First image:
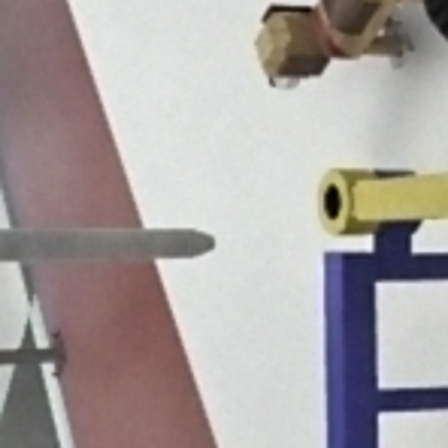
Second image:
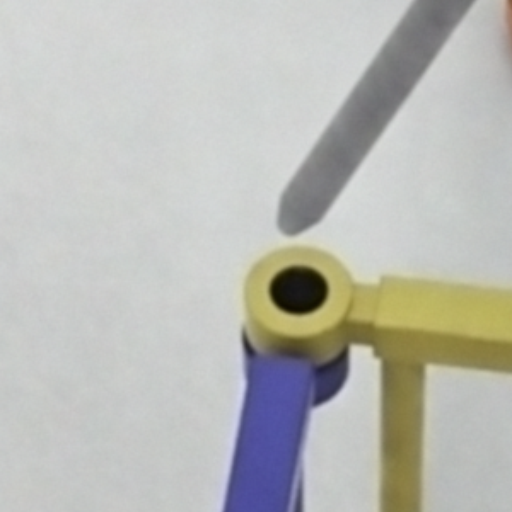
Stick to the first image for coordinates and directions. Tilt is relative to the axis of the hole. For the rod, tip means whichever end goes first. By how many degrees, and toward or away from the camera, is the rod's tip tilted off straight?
20 degrees, away from the camera.
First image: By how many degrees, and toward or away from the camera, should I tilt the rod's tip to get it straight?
20 degrees, toward the camera.
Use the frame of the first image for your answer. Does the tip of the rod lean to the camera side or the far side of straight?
It leans to the far side, by 20°.
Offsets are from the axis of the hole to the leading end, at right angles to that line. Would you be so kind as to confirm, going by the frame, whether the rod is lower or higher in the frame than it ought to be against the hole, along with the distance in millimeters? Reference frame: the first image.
Lower, 8.2 mm
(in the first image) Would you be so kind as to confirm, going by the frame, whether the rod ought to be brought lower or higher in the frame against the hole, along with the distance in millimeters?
Higher, 8.2 mm
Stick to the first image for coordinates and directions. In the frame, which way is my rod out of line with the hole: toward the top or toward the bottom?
bottom
